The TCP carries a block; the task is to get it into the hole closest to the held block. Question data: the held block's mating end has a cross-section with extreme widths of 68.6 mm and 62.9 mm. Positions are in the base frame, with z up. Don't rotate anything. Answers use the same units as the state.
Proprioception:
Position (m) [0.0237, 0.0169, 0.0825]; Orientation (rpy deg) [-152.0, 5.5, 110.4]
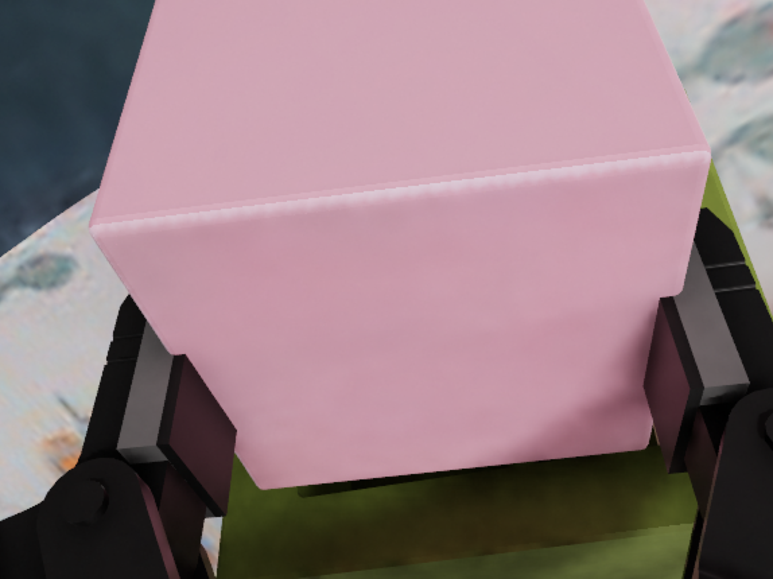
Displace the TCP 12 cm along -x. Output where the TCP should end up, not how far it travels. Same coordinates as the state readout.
[-0.0963, 0.0169, 0.0825]
